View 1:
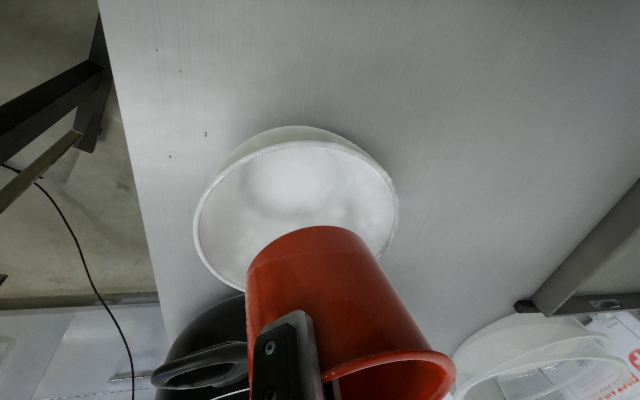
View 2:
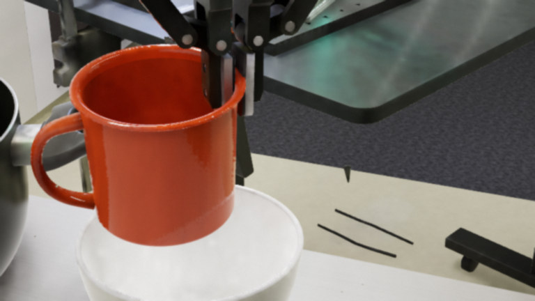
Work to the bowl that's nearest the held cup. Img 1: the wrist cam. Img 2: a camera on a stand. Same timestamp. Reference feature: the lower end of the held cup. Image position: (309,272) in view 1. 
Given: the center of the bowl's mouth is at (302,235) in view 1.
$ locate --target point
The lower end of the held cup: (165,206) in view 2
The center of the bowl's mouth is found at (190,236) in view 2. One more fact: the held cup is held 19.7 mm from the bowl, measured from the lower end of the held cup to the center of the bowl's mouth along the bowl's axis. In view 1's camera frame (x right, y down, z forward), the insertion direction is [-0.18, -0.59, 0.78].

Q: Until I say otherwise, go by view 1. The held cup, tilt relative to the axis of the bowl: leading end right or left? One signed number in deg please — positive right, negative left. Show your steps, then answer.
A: Leading end at (309,272)
50 mm back along its center line: (334,349)
If it were straight, that would be at (325,353)
The difference has a component of 8.9 px right
At about 2.06 px/mm, that's 8.9 / 2.06 = 4.3 mm
Its tail end leans asin(4.3 / 50) = 5° that way, so its leading end points left
Answer: -5

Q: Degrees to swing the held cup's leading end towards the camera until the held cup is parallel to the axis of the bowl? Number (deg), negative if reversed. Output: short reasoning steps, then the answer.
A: Leading end at (309,272)
50 mm back along its center line: (334,349)
If it were straight, that would be at (325,353)
The difference has a component of 1.0 px closer to the camera
At about 0.99 px/mm, that's 1.0 / 0.99 = 1.0 mm
Its tail end leans asin(1.0 / 50) = 1° that way, so its leading end points farther from the camera
Answer: 1

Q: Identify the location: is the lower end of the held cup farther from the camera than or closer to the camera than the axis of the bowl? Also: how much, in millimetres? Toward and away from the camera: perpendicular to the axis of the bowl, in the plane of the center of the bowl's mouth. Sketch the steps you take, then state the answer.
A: View 1: leading end at (309,272), bowl at (302,235)
View 2: leading end at (165,206), bowl at (190,236)
Let g be the gap along the axis, d the offset away from view 1's camera, and s the offset to the right in view 1
s ≈ -0.2 mm
In view 1 it looks 23.3 mm out along the axis: 0.69 g + 0.72 d = 23.3
In view 2 it looks -13.2 mm across the axis (right is positive): -0.99 d - 0.16 s = -13.2
Solving: g = 19.8 mm, d = 13.4 mm
Answer: Farther, 13.4 mm
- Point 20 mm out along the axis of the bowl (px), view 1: (307,258)
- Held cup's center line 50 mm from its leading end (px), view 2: (161,131)
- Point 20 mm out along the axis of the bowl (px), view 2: (188,206)
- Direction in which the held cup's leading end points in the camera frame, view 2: [-0.01, 0.84, 0.54]
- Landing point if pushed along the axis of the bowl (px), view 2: (167,235)
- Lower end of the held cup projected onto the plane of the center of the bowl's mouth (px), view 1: (305,249)

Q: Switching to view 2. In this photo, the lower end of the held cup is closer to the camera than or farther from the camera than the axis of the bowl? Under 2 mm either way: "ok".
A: Farther
